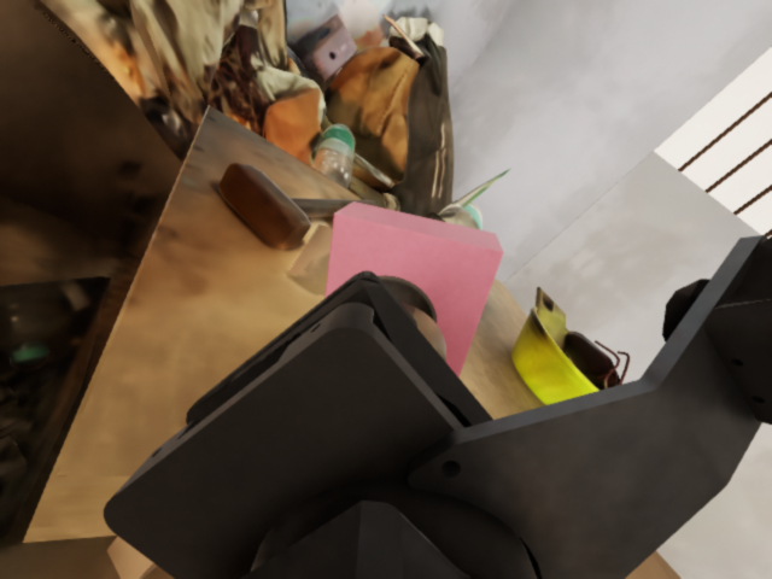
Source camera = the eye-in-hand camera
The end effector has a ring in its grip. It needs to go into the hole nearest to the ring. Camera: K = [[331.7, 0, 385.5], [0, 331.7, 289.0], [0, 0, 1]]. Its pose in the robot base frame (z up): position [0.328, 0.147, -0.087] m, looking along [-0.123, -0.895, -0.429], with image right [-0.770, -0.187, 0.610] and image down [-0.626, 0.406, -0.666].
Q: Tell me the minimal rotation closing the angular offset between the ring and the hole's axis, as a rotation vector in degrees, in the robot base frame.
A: [-1, 0, -1]
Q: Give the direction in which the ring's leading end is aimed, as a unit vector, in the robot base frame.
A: [0.01, -1.00, -0.02]
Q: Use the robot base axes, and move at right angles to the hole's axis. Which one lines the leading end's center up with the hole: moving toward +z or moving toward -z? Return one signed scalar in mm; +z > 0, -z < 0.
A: -12
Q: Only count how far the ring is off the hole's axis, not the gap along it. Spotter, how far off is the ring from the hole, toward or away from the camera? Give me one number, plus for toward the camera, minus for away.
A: +9 mm
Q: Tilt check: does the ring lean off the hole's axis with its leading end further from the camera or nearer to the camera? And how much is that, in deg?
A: further, 1°
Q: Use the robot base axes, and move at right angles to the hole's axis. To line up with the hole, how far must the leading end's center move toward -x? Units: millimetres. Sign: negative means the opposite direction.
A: -3
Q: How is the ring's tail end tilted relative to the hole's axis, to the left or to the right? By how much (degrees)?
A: right, 1°
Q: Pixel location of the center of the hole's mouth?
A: (387, 320)
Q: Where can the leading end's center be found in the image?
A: (391, 349)
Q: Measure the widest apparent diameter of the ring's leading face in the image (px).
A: 108 px
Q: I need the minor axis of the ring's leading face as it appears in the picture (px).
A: 89 px
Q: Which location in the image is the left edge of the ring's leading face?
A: (340, 331)
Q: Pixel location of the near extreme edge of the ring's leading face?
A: (407, 303)
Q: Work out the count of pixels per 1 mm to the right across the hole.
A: 1.6
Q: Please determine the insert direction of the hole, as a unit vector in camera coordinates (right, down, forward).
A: [0.19, -0.41, 0.89]
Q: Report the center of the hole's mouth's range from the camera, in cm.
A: 21.5 cm
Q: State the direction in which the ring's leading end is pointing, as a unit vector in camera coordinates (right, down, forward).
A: [0.17, -0.40, 0.90]
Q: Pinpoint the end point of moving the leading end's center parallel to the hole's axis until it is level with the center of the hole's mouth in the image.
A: (402, 312)
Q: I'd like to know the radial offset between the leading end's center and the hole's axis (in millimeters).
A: 12 mm
